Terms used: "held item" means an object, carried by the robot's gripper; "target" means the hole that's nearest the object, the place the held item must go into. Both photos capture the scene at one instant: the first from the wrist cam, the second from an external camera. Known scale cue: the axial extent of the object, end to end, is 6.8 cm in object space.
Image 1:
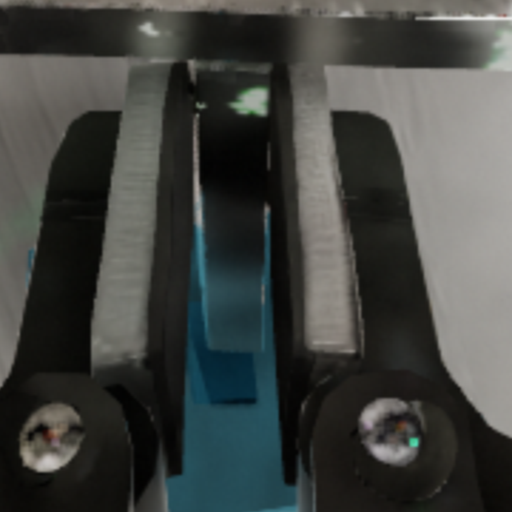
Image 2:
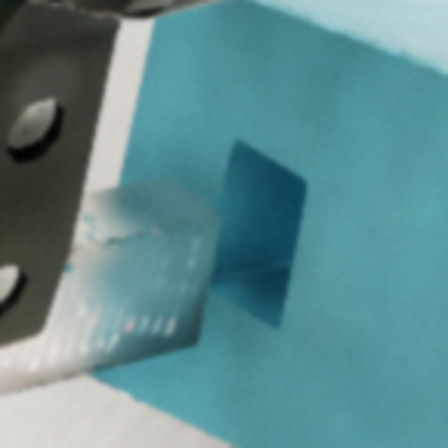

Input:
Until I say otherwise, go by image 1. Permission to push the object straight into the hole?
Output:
No. Tilt the object's tail end 6 deg left, pivoting on its leading end. Move the object 3.1 mm left and 2.3 mm towards the camera. Then push it straight in.
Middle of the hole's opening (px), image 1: (218, 351)
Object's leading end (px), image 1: (230, 307)
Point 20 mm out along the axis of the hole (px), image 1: (201, 284)
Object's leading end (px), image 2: (183, 259)
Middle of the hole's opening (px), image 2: (256, 234)
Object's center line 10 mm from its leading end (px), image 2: (109, 274)
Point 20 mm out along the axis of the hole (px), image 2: (128, 262)
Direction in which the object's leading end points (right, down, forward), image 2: [0.65, -0.09, 0.75]
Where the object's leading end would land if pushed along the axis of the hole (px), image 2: (227, 249)
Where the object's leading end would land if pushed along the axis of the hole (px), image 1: (235, 330)

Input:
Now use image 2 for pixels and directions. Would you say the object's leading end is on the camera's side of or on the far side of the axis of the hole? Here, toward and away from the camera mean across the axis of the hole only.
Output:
Far side
